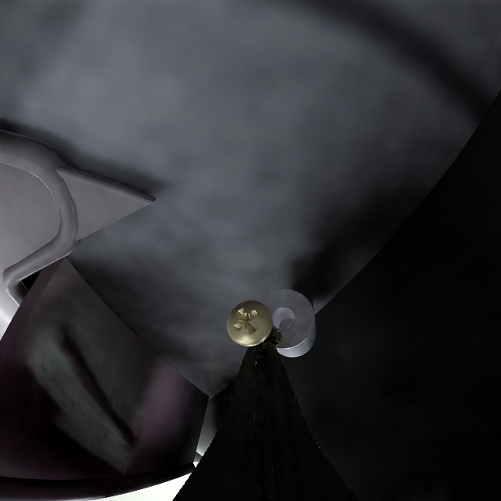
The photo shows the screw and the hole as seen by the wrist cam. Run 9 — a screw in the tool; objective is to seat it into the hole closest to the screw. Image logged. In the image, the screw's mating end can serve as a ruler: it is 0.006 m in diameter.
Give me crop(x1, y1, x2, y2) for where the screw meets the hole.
crop(240, 300, 340, 400)
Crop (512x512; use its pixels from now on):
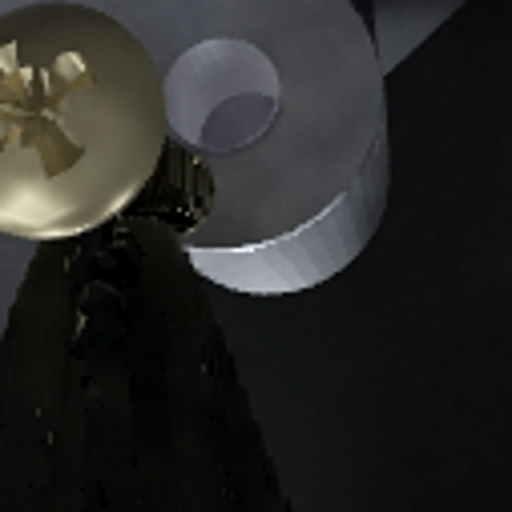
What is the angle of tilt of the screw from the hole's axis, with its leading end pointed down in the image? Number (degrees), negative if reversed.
0
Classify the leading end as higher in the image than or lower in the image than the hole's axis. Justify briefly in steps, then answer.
Leading end at [171, 193], hole at [221, 94]
Gap along the axis ≈ 2.2 mm
Pushed straight in, it lands at [176, 198]
Its miss has a component of 101.5 px down in the image
Scale that way ≈ 14.03 px/mm
Offset = 101.5 / 14.03 = 7.2 mm
=> Lower
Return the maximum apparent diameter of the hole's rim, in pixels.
118 px
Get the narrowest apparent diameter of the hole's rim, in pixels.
110 px
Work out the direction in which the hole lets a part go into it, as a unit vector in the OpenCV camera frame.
[0.25, 0.47, 0.85]
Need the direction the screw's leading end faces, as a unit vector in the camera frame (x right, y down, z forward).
[0.33, 0.45, 0.83]
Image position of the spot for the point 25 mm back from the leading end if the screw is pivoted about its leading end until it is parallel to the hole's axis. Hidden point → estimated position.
[85, 114]
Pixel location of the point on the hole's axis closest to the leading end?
[217, 86]
